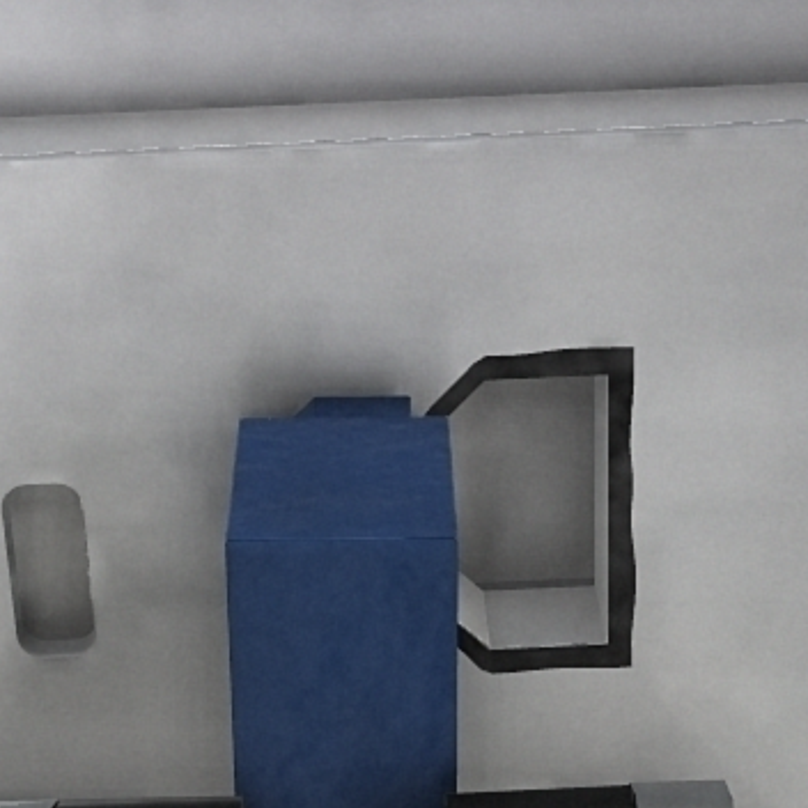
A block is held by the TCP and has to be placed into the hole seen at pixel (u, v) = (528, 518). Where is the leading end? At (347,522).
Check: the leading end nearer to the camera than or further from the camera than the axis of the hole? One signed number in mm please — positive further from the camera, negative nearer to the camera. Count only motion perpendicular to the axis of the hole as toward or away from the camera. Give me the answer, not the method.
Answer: -1
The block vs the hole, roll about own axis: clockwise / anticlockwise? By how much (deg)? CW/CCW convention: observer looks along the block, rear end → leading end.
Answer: 2° clockwise
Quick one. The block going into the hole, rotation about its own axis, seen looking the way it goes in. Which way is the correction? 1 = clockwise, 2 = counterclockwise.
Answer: 2
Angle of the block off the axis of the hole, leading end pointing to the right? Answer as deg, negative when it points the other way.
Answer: 1
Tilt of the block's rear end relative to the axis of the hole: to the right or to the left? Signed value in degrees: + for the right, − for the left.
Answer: -1
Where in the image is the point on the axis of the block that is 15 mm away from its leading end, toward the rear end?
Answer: (346,635)
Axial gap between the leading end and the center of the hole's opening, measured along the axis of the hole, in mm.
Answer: 1 mm
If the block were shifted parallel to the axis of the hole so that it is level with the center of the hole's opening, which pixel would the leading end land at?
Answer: (347,515)
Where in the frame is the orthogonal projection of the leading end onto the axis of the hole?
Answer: (529,526)
